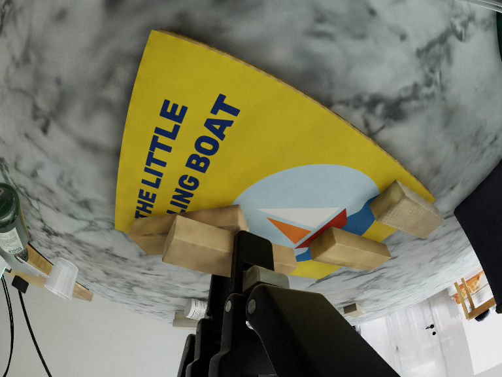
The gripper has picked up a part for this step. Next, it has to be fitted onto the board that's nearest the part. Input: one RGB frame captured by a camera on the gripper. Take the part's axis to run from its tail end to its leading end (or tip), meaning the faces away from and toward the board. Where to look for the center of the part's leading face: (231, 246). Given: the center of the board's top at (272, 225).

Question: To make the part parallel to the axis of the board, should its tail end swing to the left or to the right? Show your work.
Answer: Leading end at (231, 246)
10 mm back along its center line: (232, 260)
If it were straight, that would be at (231, 260)
The difference has a component of 1.8 px to the right
At about 1.76 px/mm, that's 1.8 / 1.76 = 1.0 mm
Its tail end leans asin(1.0 / 10) = 6° that way, so its leading end points to the left
=> left
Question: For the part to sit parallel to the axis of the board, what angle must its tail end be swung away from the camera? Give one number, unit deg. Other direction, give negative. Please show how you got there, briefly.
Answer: If it were straight, the part would be seen about 59° from end-on
It's seen about 54° from end-on
Its tail end leans 59 - 54 = 5° nearer to the camera, so its leading end points further from the camera
=> 5
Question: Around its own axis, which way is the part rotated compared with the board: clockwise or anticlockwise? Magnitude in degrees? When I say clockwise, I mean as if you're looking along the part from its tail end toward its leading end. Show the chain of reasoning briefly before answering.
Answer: Across its leading end, its midline runs from (170, 228) to (281, 257)
Matched to the board, that would run from (169, 230) to (283, 256)
So it's rolled about 3° clockwise
=> clockwise, 3°
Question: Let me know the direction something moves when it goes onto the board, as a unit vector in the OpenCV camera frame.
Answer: [-0.01, -0.68, 0.73]
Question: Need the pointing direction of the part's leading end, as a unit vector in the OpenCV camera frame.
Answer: [-0.11, -0.63, 0.77]
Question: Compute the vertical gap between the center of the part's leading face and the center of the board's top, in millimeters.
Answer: 15.6 mm
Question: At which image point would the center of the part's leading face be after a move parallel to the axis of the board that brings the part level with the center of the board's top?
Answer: (233, 225)
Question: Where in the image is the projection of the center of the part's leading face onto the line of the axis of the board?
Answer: (274, 246)
